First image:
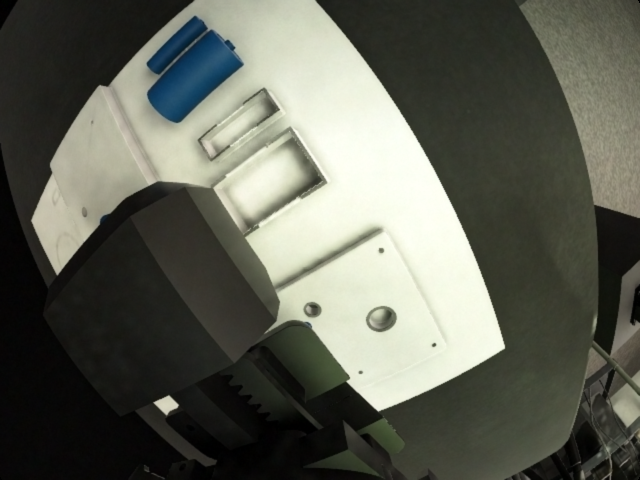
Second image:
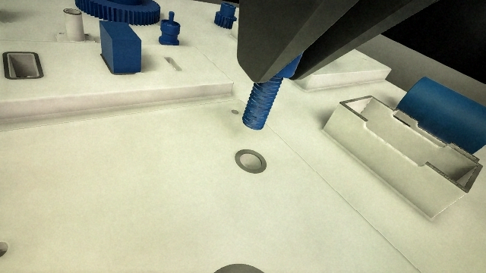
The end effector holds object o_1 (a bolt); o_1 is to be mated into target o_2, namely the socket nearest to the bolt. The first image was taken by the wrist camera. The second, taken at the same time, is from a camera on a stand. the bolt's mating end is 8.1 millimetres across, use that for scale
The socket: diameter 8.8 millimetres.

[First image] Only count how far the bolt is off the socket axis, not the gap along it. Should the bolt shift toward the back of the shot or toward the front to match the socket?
Toward the front

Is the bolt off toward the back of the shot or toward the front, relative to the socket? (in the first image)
Toward the back

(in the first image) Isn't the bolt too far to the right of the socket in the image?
No

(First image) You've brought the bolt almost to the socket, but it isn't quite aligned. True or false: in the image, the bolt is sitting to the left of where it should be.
True
